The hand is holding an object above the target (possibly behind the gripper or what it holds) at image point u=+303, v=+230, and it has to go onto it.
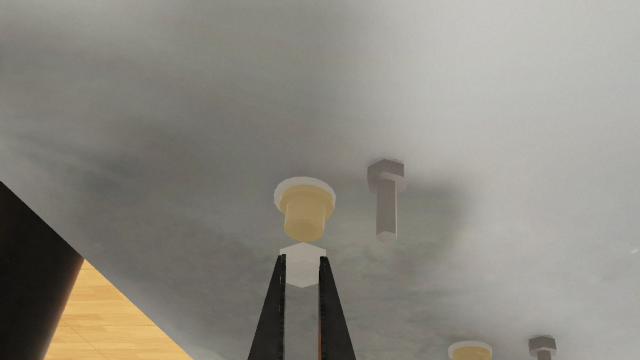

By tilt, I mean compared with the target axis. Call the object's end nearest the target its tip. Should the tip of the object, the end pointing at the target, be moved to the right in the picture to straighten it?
Yes
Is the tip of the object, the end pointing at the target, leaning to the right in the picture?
No
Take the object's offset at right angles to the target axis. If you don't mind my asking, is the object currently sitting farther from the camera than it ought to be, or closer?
farther
